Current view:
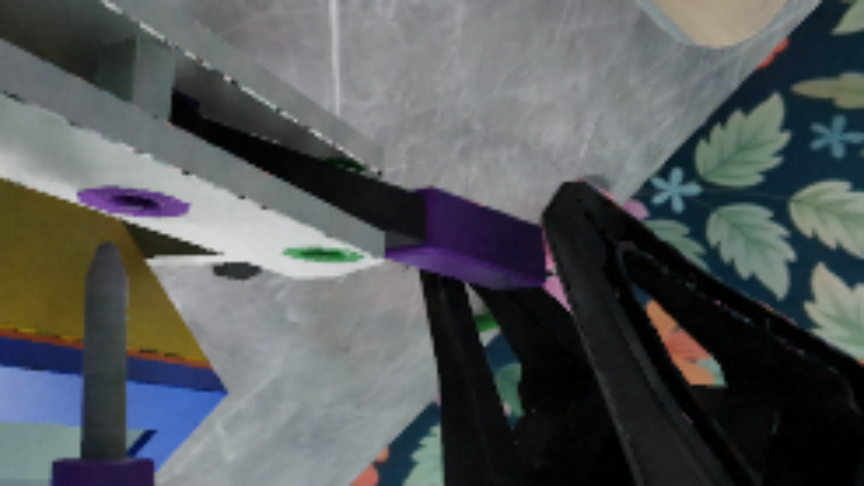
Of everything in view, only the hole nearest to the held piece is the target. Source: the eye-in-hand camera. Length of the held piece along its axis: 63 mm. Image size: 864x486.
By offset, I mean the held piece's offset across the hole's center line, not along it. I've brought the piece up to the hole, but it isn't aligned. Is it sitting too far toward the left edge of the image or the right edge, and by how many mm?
The left edge, 3 mm
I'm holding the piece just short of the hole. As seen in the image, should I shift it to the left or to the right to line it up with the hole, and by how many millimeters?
To the right, 3 mm
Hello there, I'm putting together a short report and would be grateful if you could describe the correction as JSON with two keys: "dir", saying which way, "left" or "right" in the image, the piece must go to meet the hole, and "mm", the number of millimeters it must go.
{"dir": "right", "mm": 3}
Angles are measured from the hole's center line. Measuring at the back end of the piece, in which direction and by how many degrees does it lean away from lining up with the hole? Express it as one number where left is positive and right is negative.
-7°
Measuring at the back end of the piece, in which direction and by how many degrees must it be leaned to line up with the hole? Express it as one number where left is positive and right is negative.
+7°
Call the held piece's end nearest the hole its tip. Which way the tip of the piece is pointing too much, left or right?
It points too much to the left.
